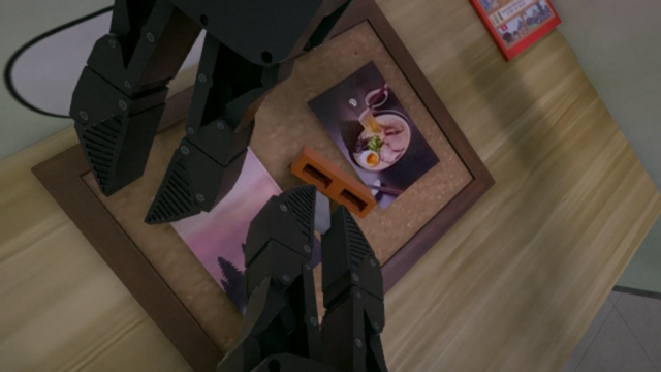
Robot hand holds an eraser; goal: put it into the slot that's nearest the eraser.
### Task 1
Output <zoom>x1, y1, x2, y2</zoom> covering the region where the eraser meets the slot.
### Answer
<zoom>250, 130, 360, 240</zoom>
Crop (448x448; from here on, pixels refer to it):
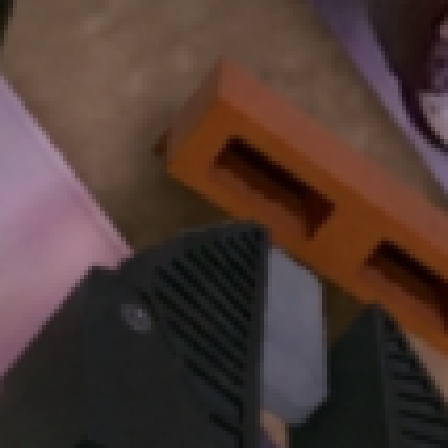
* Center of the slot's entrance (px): (270, 190)
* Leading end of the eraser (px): (261, 261)
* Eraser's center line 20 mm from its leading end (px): (263, 315)
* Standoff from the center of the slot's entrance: 9.2 mm
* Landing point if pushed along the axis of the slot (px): (260, 243)
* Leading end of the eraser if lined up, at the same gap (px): (271, 206)
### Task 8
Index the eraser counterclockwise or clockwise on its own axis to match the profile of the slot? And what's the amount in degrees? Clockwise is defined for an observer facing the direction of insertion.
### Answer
2.1° counterclockwise
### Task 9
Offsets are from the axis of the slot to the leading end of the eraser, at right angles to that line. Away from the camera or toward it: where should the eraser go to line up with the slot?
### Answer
Toward it
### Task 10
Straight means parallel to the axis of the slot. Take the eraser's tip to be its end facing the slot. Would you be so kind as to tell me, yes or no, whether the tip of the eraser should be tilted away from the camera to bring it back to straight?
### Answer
Yes
